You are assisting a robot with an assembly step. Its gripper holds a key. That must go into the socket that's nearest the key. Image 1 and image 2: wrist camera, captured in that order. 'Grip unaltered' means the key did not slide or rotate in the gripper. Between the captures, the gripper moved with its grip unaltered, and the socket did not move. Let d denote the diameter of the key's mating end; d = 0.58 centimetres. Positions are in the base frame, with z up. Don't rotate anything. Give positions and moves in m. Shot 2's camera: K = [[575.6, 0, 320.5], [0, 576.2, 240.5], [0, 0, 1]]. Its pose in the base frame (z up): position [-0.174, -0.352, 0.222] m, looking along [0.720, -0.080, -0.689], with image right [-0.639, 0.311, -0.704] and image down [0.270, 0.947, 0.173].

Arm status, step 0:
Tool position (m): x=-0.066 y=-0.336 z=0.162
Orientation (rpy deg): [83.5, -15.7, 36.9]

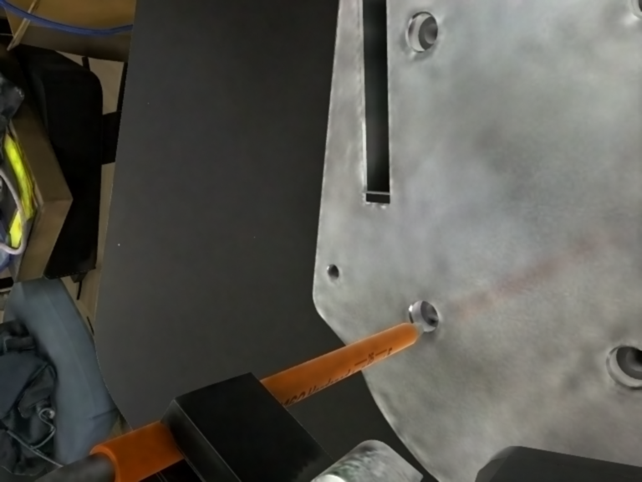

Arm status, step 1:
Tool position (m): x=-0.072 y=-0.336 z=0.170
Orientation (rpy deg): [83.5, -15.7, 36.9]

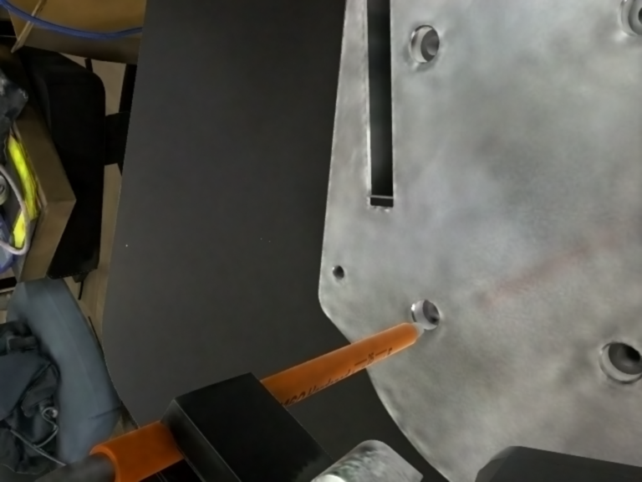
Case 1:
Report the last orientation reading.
[83.5, -15.7, 36.9]
